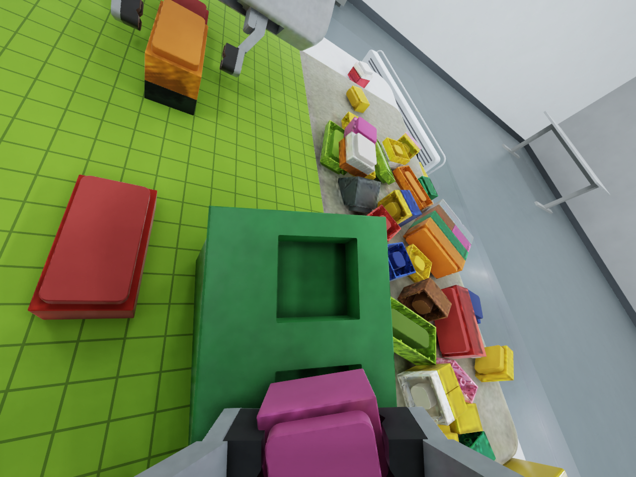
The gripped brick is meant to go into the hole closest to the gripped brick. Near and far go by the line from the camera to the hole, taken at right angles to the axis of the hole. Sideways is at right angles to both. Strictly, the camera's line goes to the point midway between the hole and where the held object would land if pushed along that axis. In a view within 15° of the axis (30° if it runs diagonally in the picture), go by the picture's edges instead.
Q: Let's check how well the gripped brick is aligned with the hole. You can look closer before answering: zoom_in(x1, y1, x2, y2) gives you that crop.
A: zoom_in(220, 277, 420, 477)
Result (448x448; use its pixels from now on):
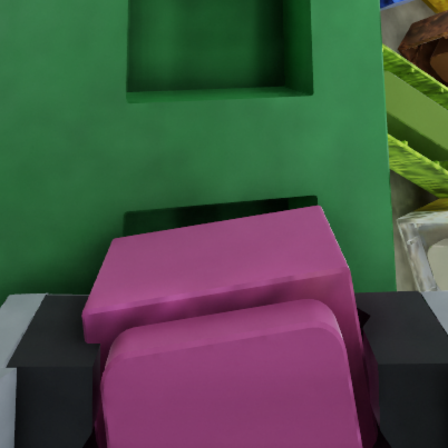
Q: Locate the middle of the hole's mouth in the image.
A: (225,314)
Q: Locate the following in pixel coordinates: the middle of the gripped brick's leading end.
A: (233,334)
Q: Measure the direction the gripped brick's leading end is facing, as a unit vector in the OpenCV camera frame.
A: [0.00, 0.12, 0.99]
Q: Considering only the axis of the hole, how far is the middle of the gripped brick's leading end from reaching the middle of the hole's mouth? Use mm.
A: 6.0 mm
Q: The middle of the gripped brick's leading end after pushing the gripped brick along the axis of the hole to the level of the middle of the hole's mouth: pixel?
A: (223,313)
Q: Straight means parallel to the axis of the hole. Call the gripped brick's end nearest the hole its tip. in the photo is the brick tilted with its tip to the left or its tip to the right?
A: right
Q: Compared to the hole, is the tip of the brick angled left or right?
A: Right.
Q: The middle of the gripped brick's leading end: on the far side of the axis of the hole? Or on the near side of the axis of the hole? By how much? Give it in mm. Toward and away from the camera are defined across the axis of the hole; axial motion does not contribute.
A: 0.3 mm to the near side
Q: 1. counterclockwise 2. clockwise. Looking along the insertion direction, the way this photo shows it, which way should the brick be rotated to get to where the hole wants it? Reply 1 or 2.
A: 2
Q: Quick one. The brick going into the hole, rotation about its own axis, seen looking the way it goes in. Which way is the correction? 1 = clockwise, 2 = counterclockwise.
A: 1
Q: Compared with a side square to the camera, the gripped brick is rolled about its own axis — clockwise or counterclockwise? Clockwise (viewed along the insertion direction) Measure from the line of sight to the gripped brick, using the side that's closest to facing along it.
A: Counterclockwise
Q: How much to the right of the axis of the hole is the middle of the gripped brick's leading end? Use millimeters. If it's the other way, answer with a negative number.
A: -0.3
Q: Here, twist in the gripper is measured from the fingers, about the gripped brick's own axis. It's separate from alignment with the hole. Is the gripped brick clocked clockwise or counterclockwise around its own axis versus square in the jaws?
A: Counterclockwise
